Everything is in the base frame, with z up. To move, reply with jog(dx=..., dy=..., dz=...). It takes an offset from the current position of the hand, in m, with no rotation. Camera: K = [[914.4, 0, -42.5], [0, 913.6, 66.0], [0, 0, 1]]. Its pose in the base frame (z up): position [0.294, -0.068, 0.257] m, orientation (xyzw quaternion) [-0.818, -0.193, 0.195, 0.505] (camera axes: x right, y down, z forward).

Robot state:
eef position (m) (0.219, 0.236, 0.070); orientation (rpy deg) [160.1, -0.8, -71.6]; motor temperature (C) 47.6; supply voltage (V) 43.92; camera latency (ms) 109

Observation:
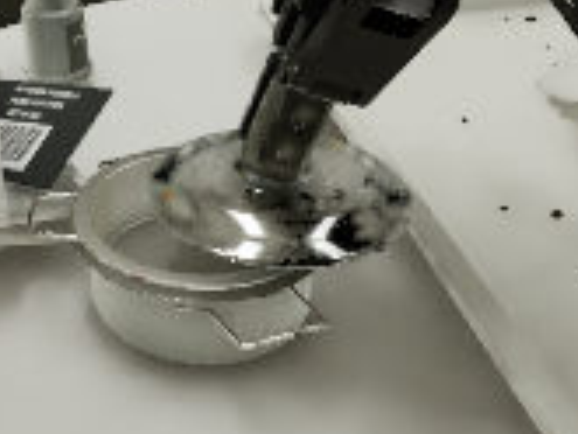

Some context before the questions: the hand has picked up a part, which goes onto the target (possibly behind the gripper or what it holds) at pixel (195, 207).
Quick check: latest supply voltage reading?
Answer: 43.92 V

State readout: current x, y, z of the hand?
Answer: (0.219, 0.236, 0.070)
